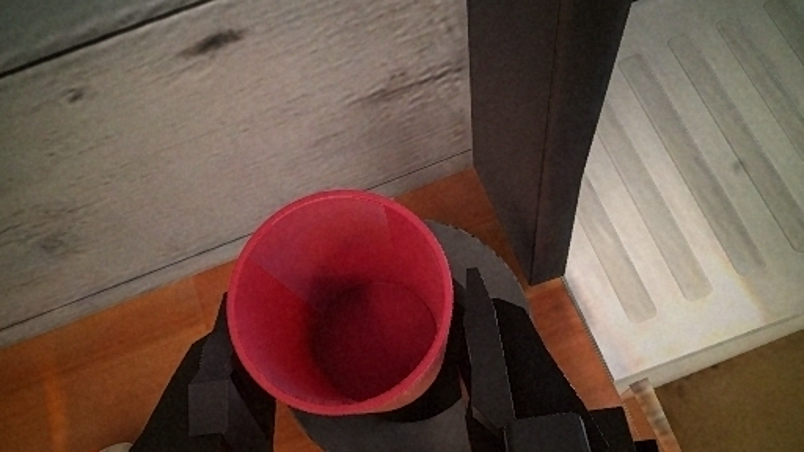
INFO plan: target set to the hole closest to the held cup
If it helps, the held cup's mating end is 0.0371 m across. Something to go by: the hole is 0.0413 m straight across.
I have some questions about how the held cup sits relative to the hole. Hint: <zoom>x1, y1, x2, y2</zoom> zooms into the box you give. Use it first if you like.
<zoom>220, 42, 630, 452</zoom>
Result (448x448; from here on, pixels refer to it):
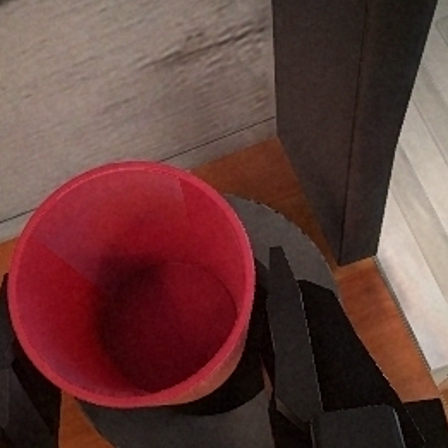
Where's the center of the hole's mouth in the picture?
[200, 325]
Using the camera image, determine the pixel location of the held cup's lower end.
[172, 328]
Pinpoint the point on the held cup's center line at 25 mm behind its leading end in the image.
[156, 309]
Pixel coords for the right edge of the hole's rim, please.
[289, 323]
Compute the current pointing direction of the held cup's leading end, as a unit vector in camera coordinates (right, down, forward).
[0.10, 0.30, 0.95]
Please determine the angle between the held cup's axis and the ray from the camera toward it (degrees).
11
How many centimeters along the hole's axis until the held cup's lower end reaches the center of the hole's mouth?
Can't tell exactly from nearly end-on: probably 0.00 to 1.60 cm. A look from the side would settle it.
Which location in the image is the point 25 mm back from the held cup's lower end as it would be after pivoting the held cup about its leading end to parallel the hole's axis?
[155, 302]
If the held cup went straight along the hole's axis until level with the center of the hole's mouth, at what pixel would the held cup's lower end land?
[175, 332]
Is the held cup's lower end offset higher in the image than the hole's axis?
no
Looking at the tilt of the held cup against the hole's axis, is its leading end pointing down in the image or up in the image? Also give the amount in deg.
3° up
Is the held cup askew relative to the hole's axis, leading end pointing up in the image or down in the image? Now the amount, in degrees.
3° up
